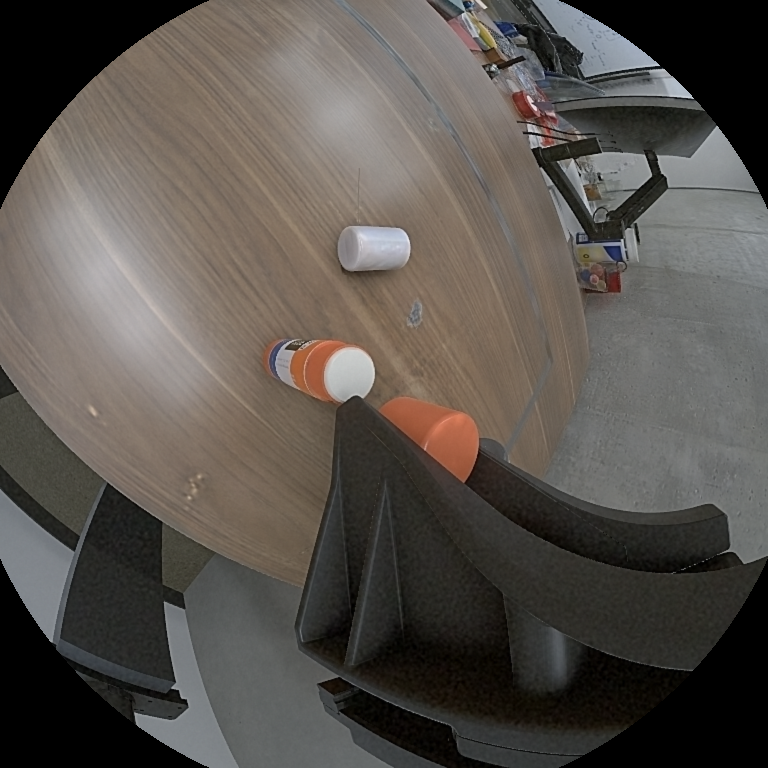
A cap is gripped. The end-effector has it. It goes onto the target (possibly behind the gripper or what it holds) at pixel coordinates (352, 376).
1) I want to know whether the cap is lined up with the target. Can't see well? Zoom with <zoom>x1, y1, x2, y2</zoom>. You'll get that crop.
<zoom>280, 290, 480, 490</zoom>
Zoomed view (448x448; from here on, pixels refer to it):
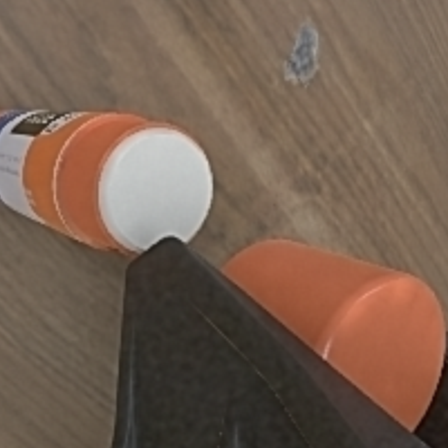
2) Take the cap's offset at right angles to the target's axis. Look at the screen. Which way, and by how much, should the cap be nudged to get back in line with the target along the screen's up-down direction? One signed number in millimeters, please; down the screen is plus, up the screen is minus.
-15.0 mm
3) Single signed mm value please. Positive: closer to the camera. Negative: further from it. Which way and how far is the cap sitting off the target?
-9.2
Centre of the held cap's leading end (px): [266, 327]
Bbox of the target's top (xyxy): [104, 128, 215, 256]
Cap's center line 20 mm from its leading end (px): [363, 369]
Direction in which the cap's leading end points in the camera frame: [-0.59, -0.15, 0.79]
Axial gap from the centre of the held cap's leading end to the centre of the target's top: 26.1 mm
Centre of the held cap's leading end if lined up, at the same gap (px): [255, 215]
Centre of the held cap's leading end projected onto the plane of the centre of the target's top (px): [175, 286]
